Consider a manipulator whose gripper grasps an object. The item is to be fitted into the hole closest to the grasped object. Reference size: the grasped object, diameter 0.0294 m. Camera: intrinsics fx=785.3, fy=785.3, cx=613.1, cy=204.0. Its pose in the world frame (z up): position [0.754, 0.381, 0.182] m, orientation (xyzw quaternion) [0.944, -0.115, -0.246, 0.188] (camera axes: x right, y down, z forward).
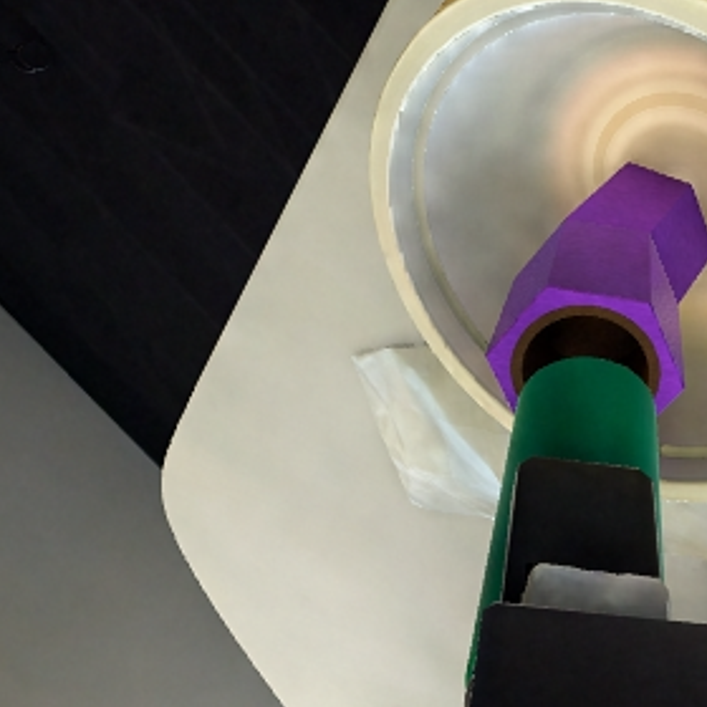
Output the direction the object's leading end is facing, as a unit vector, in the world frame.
[-0.39, 0.12, -0.91]

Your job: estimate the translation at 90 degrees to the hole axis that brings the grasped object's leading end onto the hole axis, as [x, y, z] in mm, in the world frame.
[-2.2, -1.9, 1.0]

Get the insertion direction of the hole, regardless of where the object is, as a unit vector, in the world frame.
[-0.40, 0.00, -0.91]

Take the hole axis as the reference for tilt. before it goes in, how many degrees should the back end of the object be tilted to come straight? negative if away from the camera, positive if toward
+6.4°

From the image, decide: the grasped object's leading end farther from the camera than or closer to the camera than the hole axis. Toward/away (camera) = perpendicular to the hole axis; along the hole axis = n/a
closer

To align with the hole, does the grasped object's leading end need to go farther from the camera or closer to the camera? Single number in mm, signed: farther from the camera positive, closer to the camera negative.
2.7

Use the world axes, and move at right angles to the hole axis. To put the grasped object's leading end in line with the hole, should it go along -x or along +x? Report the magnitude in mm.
-x, 2.2 mm

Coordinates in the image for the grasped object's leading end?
(586, 412)

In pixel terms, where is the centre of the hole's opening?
(585, 372)

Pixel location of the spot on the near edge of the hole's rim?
(592, 315)

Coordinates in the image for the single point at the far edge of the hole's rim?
(578, 426)

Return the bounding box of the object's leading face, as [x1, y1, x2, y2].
[516, 355, 656, 465]

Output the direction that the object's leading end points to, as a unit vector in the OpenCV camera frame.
[0.01, -0.43, 0.90]

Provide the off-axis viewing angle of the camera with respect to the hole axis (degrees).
31.5°

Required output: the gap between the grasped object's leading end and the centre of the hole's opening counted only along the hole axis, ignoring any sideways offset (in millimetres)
19.9 mm

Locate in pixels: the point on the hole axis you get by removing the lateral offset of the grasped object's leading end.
(578, 422)

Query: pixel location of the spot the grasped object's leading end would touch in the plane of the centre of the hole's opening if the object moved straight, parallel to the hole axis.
(592, 363)
